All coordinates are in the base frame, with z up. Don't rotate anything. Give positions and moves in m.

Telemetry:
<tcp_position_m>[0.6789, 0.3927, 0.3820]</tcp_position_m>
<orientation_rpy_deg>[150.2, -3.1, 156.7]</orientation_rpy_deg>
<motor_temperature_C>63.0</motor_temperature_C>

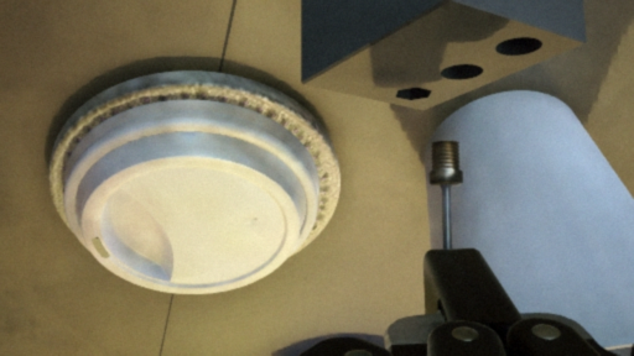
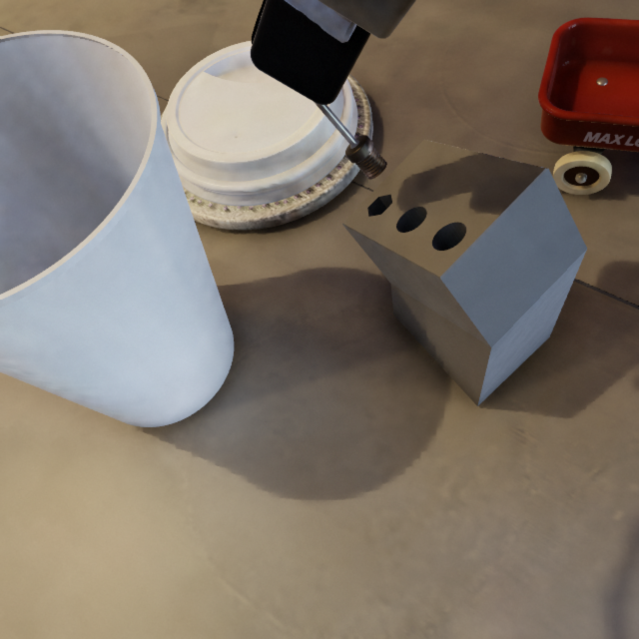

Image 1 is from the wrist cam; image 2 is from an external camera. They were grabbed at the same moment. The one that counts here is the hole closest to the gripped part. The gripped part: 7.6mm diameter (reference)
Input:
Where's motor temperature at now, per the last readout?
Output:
63.0 C
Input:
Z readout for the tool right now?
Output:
0.3820
